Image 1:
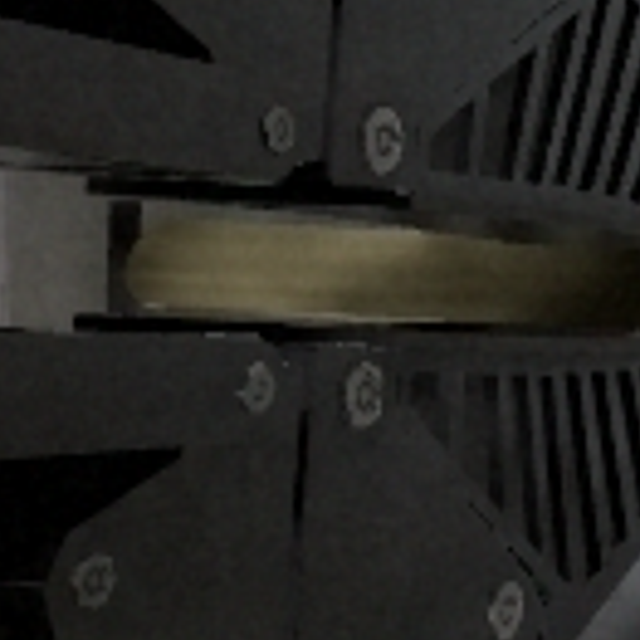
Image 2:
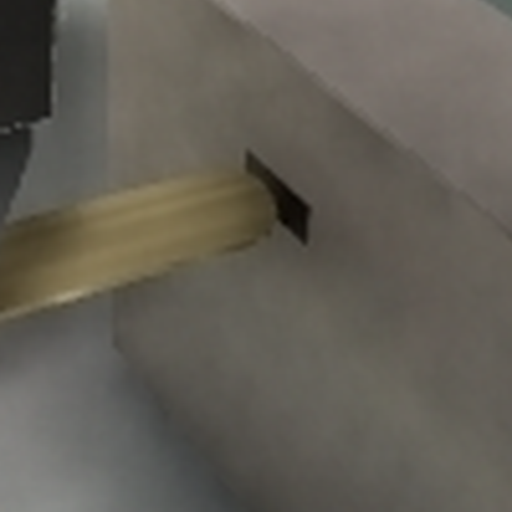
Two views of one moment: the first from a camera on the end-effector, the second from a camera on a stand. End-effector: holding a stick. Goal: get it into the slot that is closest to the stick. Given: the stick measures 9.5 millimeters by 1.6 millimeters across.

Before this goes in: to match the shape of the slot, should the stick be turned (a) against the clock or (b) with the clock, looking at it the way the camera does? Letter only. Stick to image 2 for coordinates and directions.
a
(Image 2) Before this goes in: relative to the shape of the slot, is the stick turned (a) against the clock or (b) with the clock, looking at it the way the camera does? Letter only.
b
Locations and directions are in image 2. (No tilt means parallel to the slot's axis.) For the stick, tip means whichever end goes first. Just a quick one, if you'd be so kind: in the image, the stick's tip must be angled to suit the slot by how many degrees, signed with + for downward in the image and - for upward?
-2°
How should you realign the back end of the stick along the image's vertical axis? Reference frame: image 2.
Tilt it down
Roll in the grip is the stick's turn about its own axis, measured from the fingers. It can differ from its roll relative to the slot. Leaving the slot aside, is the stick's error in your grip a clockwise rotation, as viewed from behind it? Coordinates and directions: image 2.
Yes
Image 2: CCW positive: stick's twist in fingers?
-19°
